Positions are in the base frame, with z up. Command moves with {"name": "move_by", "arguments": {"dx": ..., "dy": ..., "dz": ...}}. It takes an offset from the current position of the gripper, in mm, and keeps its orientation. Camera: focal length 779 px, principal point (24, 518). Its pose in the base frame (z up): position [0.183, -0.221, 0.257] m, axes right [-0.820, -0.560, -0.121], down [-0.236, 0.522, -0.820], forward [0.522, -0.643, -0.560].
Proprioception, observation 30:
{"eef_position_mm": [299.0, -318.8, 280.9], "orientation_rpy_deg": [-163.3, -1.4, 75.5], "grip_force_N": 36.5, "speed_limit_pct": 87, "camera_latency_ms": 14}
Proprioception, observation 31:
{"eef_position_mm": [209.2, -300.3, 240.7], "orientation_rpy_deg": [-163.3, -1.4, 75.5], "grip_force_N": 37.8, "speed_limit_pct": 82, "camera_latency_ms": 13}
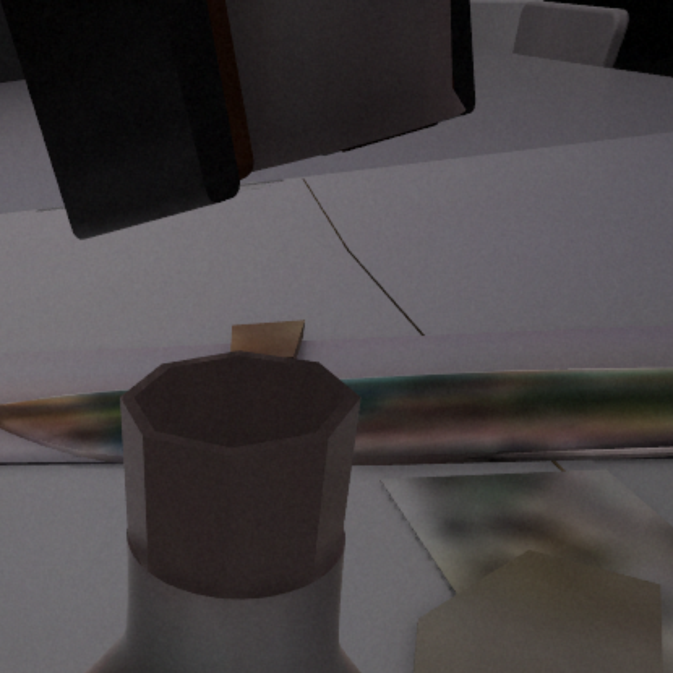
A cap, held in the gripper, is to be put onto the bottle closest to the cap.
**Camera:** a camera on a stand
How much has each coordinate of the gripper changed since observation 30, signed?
[-89.8, 18.5, -40.2]
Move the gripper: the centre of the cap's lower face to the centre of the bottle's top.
{"name": "move_by", "arguments": {"dx": 0.4, "dy": 7.2, "dz": -22.2}}
